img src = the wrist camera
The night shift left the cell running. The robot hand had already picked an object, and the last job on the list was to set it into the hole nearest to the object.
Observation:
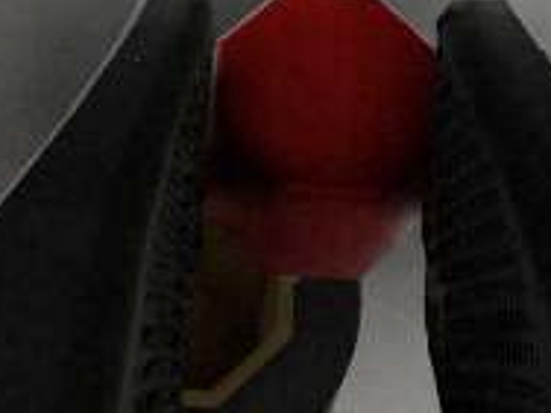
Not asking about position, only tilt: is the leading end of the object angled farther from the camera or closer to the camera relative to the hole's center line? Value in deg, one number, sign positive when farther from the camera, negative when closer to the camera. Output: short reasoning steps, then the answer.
If it were straight, the object would be seen about 23° from end-on
It's seen about 22° from end-on
Its tail end leans 23 - 22 = 1° closer to the camera, so its leading end points farther from the camera
Final answer: 1

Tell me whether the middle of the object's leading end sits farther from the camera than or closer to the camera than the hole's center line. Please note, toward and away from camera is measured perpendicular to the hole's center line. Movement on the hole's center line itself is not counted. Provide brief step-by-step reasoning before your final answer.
Leading end at (289, 272), hole at (171, 277)
Gap along the axis ≈ 14.5 mm
Pushed straight in, it lands at (273, 333)
Its miss has a component of 32.4 px closer to the camera
Scale that way ≈ 10.26 px/mm
Offset = 32.4 / 10.26 = 3.2 mm
Final answer: Closer

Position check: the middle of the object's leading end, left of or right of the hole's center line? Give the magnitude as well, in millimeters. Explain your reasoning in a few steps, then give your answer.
Leading end at (289, 272), hole at (171, 277)
Gap along the axis ≈ 14.5 mm
Pushed straight in, it lands at (273, 333)
Its miss has a component of 110.9 px right
Scale that way ≈ 10.35 px/mm
Offset = 110.9 / 10.35 = 10.7 mm
Final answer: 10.7 mm right

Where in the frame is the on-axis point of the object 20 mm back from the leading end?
(312, 173)

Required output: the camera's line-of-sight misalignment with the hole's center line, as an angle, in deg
22

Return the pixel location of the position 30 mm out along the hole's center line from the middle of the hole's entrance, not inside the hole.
(189, 133)

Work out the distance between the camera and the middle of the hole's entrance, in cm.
16.0 cm

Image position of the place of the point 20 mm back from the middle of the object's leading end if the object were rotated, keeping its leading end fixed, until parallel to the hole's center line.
(316, 171)
